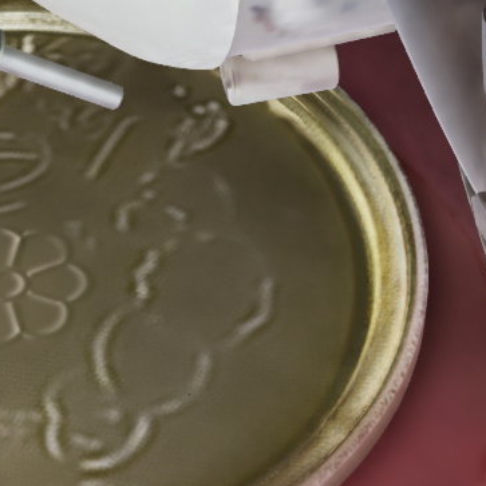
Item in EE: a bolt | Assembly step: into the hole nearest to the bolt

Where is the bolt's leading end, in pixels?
(118, 98)

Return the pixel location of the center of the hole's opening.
(226, 75)

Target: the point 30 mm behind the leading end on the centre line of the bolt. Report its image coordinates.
(7, 59)

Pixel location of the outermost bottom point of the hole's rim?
(229, 88)

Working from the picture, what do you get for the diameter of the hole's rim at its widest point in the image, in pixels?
27 px

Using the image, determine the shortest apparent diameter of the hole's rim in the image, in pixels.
6 px

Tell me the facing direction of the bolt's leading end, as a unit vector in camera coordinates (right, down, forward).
[0.85, 0.29, 0.43]

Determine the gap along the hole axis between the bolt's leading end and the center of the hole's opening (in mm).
29 mm

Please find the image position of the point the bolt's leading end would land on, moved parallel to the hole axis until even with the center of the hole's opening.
(234, 75)

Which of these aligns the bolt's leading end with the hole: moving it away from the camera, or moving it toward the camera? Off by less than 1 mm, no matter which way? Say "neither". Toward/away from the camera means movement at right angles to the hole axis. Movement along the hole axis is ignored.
away

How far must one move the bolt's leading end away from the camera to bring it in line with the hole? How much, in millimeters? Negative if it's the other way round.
9

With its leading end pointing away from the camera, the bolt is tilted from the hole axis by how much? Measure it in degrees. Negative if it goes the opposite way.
19.5

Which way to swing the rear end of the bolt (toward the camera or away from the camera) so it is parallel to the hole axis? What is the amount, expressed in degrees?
away, 19.5°

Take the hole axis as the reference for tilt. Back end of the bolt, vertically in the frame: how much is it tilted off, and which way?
27.0°, up

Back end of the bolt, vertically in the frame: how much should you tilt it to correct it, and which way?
27.0°, down
